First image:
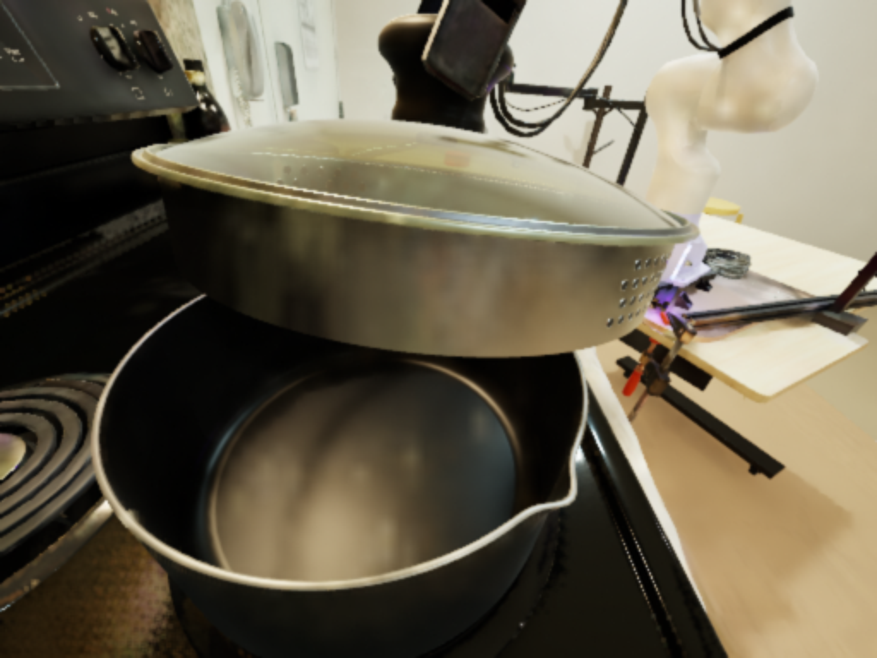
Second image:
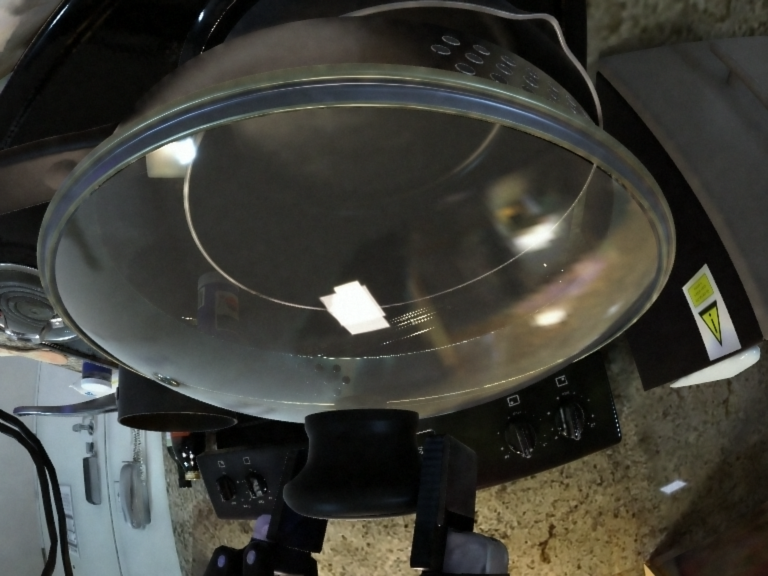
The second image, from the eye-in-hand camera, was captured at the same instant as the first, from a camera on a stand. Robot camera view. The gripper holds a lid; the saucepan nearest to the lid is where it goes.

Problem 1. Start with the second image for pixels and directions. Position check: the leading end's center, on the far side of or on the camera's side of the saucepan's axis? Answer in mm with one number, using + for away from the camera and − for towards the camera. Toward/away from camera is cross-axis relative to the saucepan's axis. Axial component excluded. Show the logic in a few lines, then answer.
The second image: leading end at (356, 280), saucepan at (411, 212)
The first image: leading end at (424, 249), saucepan at (368, 341)
Let g be the gap along the axis, d the offset away from the second image's camera, and s the offset to the right in the second image
s ≈ -29.9 mm
In the second image it looks 17.9 mm out along the axis: 0.8 g + 0.6 d + 0.06 s = 17.9
In the first image it looks 28.9 mm across the axis (right is positive): -0.92 d - 0.4 s = 28.9
Solving: g = 38.4 mm, d = -18.4 mm
Final answer: -18.4

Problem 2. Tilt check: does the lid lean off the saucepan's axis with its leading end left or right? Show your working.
Leading end at (356, 280)
50 mm back along its center line: (361, 412)
If it were straight, that would be at (384, 410)
The difference has a component of 22.1 px left
At about 2.97 px/mm, that's 22.1 / 2.97 = 7.4 mm
Its back end leans asin(7.4 / 50) = 9° that way, so its leading end points right
Final answer: right

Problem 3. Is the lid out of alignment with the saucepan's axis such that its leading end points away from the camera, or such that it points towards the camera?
away
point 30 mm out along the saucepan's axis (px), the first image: (365, 286)
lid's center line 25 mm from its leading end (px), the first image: (430, 195)
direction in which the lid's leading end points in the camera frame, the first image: [-0.13, 0.89, 0.44]
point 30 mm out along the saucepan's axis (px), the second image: (428, 265)
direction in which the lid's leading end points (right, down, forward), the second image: [-0.06, -0.88, 0.47]
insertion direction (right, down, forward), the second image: [-0.21, -0.87, 0.45]
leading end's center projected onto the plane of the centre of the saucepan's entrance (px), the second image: (341, 205)
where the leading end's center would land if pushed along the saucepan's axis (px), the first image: (421, 316)
